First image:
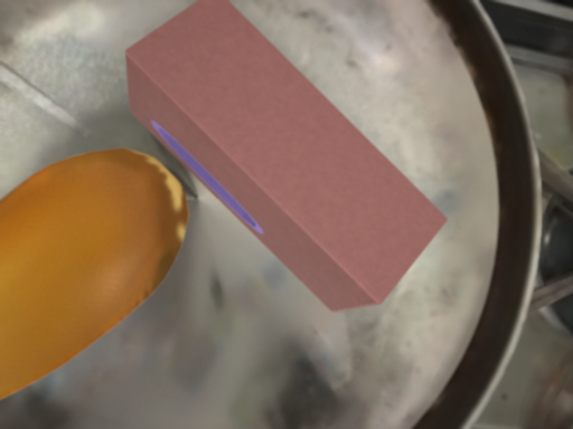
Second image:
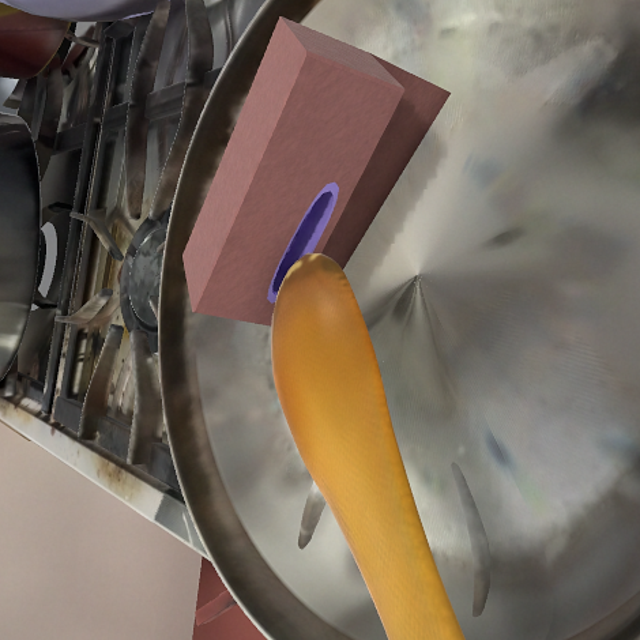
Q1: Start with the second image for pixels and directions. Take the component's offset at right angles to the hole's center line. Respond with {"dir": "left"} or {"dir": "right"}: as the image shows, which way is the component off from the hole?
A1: {"dir": "left"}

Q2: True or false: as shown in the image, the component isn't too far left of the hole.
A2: False

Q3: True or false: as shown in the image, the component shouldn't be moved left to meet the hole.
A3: True

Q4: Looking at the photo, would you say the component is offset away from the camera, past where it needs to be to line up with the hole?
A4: Yes

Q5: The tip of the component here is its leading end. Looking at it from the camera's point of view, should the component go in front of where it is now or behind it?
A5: front
